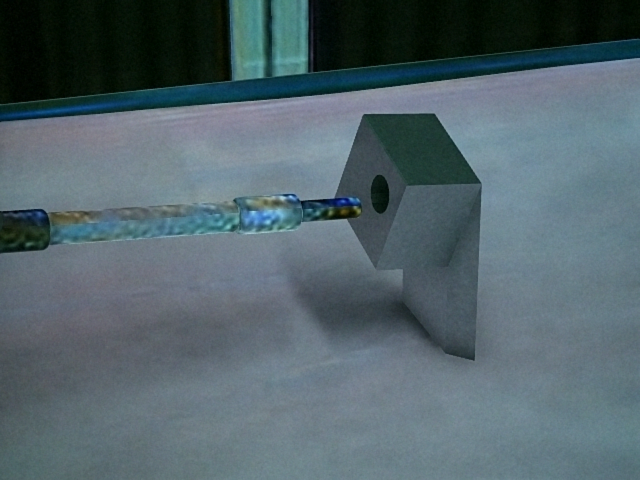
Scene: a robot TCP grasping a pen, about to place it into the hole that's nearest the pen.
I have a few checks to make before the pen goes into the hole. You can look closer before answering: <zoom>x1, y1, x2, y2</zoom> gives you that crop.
<zoom>260, 90, 420, 250</zoom>
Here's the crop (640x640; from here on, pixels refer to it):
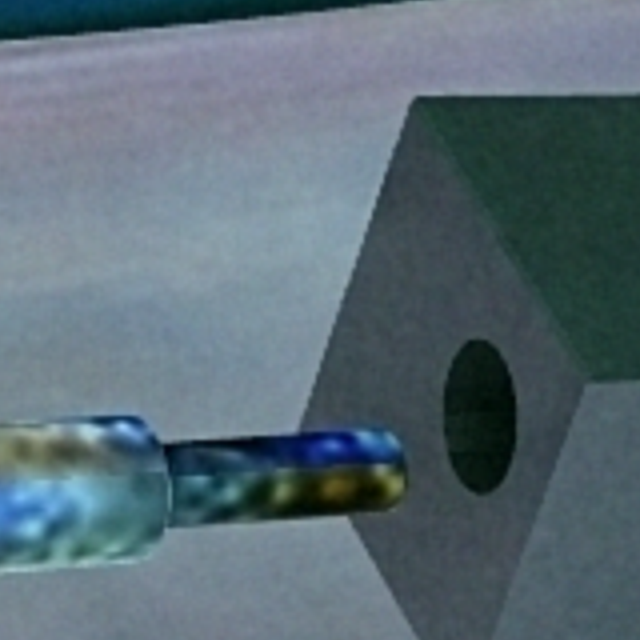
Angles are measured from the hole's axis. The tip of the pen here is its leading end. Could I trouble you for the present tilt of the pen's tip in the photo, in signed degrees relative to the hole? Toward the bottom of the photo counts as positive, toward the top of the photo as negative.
-2°
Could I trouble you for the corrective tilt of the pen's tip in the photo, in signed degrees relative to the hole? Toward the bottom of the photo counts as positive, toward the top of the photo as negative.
+2°
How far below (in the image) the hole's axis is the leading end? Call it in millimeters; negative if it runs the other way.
+3.5
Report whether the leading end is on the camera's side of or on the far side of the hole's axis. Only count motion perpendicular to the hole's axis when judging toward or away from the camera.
Camera's side
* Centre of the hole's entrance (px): (479, 416)
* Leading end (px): (393, 470)
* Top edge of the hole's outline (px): (477, 337)
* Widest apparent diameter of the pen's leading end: 86 px
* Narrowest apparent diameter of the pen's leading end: 39 px
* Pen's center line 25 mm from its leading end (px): (67, 492)
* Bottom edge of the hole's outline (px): (482, 495)
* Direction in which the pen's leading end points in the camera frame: [0.90, -0.07, 0.43]
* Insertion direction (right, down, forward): [0.90, -0.04, 0.44]
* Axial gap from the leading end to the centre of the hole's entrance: 7.8 mm
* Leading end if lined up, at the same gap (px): (381, 419)
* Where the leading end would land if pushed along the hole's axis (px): (491, 466)
